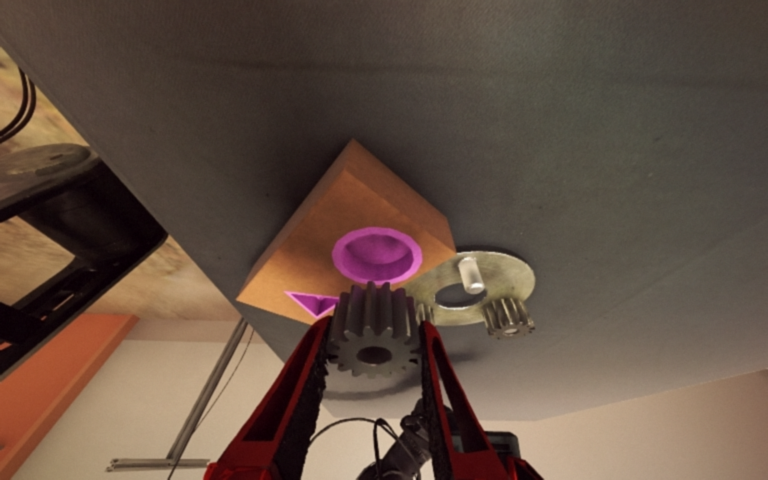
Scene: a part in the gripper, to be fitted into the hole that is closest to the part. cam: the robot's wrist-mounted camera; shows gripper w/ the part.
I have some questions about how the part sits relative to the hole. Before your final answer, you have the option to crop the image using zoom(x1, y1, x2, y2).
zoom(280, 200, 480, 400)
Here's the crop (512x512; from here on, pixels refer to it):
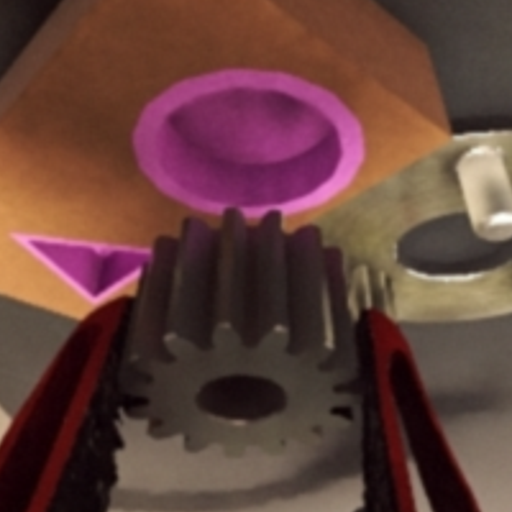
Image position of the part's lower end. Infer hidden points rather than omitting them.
x=245, y=278
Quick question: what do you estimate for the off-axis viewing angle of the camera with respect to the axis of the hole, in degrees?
51
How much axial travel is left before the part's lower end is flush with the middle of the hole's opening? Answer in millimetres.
33.3 mm
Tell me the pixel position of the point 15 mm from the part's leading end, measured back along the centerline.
x=243, y=345
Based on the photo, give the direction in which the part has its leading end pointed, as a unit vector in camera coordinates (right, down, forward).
[-0.01, -0.56, 0.83]
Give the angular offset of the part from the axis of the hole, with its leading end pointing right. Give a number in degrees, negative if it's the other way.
0
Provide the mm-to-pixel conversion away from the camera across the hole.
2.6
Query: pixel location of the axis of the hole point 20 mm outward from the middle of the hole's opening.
x=245, y=223
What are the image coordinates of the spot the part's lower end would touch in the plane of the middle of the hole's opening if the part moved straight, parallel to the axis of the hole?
x=250, y=153
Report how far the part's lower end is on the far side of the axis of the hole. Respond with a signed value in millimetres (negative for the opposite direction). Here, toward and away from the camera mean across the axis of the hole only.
-0.2
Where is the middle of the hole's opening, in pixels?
x=248, y=154
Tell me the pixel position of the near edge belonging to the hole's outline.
x=251, y=87
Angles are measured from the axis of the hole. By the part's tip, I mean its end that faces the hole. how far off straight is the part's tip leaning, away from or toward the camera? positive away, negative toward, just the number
+11°
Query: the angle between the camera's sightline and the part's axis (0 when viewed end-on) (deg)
51
